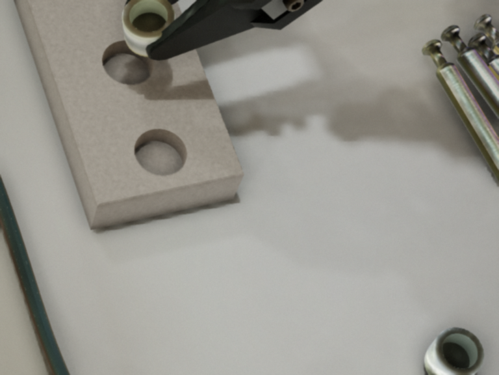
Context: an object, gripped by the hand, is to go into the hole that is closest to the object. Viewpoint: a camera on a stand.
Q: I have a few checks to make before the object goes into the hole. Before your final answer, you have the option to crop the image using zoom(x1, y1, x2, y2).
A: zoom(70, 0, 220, 150)
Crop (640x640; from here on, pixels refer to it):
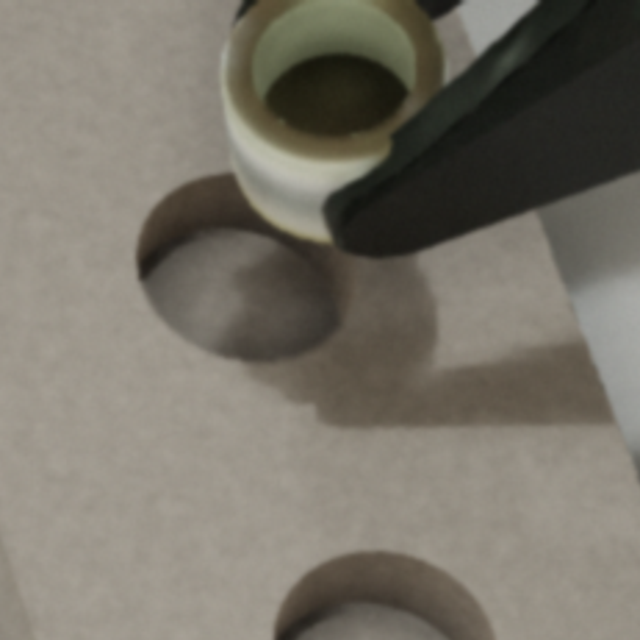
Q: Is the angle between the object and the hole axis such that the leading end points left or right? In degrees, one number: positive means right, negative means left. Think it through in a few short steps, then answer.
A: Leading end at [340, 163]
10 mm back along its center line: [335, 81]
If it were straight, that would be at [365, 78]
The difference has a component of 28.5 px left
At about 15.23 px/mm, that's 28.5 / 15.23 = 1.9 mm
Its rear end leans asin(1.9 / 10) = 11° that way, so its leading end points right
So: 11
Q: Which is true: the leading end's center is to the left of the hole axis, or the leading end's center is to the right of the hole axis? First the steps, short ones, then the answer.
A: Leading end at [340, 163], hole at [247, 266]
Gap along the axis ≈ 16.3 mm
Pushed straight in, it lands at [302, 294]
Its miss has a component of 60.7 px right
Scale that way ≈ 14.44 px/mm
Offset = 60.7 / 14.44 = 4.2 mm
So: right
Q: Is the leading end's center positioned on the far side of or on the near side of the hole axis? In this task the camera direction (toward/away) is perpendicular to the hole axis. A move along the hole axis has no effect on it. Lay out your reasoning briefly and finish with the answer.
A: Leading end at [340, 163], hole at [247, 266]
Gap along the axis ≈ 16.3 mm
Pushed straight in, it lands at [302, 294]
Its miss has a component of 11.4 px to the near side
Scale that way ≈ 11.94 px/mm
Offset = 11.4 / 11.94 = 1.0 mm
So: near side
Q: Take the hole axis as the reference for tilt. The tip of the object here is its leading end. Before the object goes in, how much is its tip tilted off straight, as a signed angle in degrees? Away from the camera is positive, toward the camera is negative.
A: +4°
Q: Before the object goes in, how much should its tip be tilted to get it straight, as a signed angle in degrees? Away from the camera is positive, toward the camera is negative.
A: -4°
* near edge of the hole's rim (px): [221, 356]
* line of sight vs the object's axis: 33°
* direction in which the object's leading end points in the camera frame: [-0.02, 0.45, 0.89]
